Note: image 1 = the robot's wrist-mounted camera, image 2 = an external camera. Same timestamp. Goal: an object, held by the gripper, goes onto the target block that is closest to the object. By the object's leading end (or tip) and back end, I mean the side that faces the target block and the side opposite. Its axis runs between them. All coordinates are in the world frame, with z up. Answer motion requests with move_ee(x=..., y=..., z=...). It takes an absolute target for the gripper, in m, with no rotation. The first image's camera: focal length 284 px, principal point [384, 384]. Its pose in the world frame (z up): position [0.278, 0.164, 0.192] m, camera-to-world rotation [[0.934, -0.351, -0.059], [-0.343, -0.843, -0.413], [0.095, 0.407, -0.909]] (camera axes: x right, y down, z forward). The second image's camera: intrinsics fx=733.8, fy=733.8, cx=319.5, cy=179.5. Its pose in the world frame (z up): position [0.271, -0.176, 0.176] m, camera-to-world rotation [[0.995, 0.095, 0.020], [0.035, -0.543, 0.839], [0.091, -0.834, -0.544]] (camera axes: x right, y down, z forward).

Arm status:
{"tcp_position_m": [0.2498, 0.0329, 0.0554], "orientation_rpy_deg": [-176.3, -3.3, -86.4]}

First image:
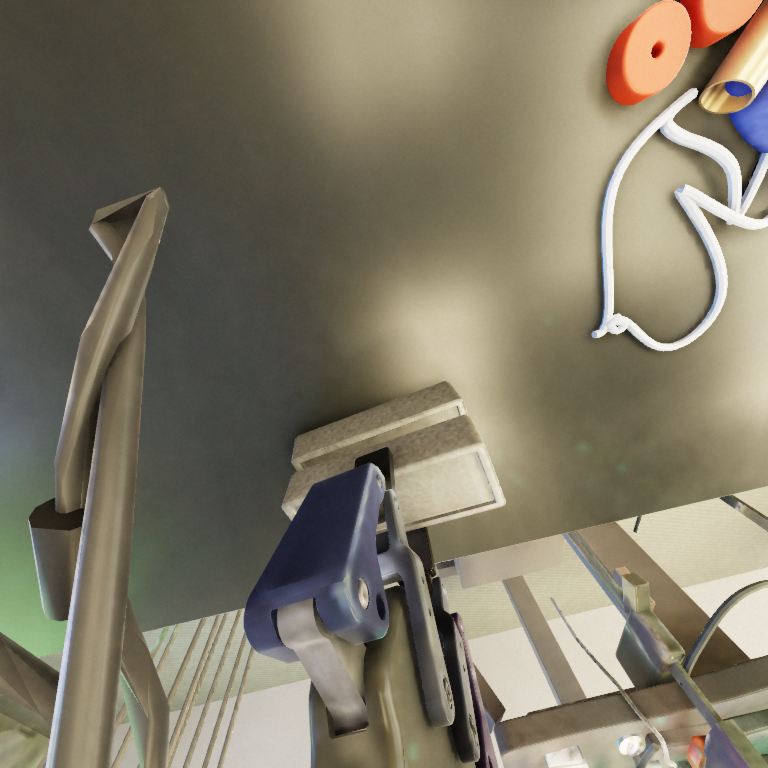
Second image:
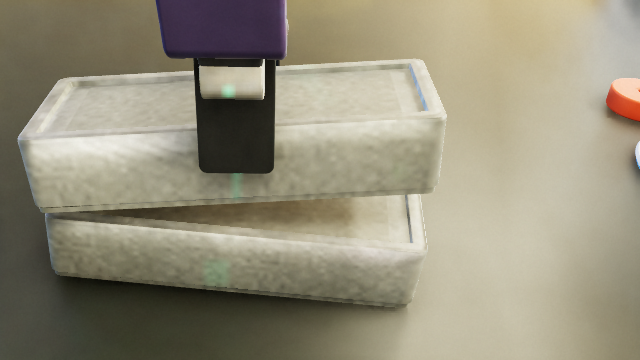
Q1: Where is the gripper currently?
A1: [0.2498, 0.0329, 0.0554]
